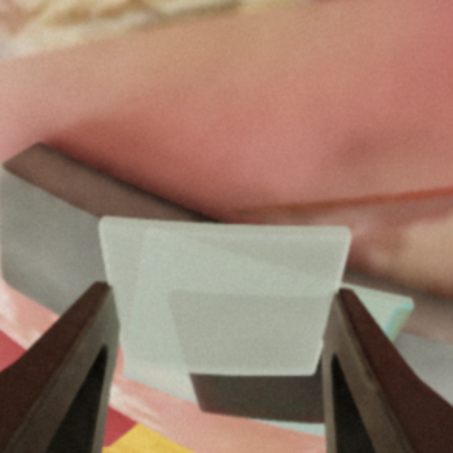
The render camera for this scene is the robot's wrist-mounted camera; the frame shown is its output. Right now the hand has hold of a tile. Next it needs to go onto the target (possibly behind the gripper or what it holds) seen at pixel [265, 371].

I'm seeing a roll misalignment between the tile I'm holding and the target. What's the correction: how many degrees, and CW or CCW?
10° CCW
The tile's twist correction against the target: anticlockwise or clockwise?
The twist correction is anticlockwise.
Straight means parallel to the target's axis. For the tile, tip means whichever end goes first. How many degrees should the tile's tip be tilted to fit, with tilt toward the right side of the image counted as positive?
13°
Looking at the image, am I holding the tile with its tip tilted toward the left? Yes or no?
Yes
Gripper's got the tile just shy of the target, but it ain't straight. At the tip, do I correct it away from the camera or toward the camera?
Away
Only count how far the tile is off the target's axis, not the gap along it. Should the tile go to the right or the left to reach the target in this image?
The right
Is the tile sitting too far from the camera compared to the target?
No
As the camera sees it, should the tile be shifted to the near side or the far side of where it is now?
the far side
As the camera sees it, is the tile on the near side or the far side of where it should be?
the near side
